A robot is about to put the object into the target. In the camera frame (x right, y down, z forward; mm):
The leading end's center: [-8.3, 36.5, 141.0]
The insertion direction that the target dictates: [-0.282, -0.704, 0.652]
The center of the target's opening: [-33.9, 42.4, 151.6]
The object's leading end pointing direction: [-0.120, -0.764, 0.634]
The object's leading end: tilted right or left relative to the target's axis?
right
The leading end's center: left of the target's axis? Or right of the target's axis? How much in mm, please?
right, 23.7 mm
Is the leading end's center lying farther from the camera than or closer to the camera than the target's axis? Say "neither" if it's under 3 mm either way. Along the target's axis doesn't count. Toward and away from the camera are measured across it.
closer
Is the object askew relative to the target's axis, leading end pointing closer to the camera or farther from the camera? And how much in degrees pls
closer, 3.1 degrees
